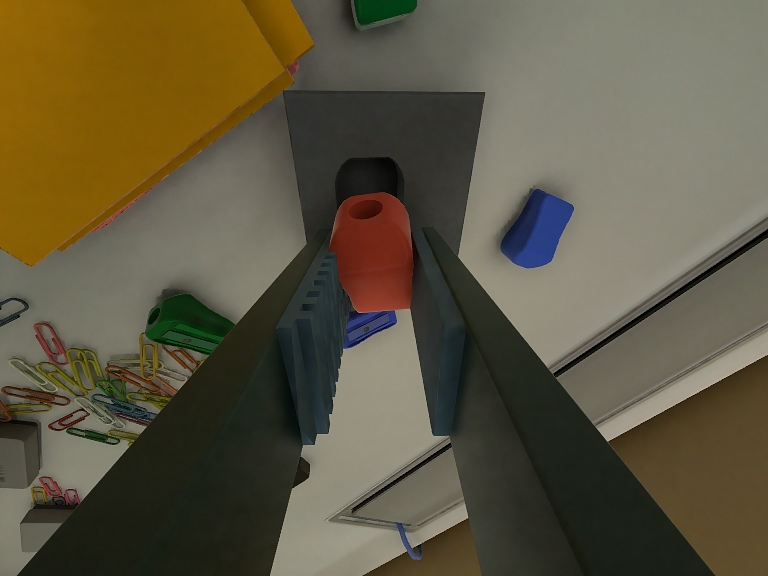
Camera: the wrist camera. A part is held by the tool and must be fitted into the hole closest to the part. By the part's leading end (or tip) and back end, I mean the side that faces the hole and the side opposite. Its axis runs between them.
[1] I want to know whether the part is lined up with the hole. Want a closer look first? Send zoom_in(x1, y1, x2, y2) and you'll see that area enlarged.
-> zoom_in(210, 70, 470, 330)
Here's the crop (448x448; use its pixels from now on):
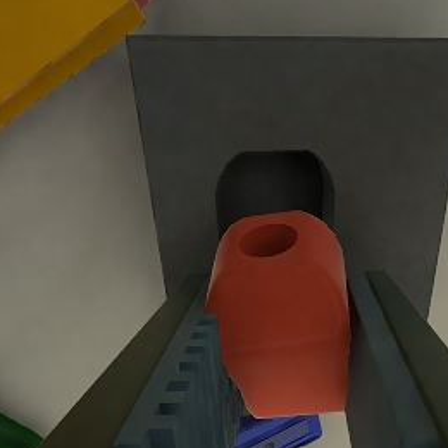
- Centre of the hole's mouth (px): (277, 255)
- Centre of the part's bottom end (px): (290, 307)
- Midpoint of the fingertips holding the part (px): (288, 343)
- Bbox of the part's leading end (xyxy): [217, 210, 352, 380]
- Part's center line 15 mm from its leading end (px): (288, 372)
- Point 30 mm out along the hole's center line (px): (302, 327)
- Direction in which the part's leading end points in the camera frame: [0.01, -0.74, 0.68]
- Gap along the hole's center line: 17.0 mm
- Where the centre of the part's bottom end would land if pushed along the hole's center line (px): (278, 270)
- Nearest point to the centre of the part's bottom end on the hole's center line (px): (289, 290)
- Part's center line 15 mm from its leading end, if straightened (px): (304, 352)
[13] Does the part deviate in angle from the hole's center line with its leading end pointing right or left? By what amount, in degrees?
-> Right, 13°
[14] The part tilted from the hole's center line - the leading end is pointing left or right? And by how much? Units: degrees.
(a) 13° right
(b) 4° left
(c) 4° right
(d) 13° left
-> a
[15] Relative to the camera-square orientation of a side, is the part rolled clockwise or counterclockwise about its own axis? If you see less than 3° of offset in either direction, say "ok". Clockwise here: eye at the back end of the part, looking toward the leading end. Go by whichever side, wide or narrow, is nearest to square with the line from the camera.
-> Counterclockwise
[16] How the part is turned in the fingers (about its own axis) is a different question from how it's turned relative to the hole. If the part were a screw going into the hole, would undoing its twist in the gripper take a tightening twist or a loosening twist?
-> It would take a tightening twist of 8 degrees.
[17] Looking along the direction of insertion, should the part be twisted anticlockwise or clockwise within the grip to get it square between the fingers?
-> clockwise
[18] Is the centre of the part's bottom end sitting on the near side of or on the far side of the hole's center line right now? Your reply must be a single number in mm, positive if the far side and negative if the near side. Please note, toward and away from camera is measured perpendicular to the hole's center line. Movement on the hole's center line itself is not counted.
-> 2.9
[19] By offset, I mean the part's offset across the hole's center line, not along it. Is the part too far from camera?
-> Yes
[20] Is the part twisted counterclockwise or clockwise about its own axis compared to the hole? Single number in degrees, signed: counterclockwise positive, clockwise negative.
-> 10
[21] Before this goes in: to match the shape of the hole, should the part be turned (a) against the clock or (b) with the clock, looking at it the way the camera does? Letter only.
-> b
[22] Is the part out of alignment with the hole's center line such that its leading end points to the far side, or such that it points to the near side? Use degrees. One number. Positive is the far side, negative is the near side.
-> -11
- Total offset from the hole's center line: 3.0 mm
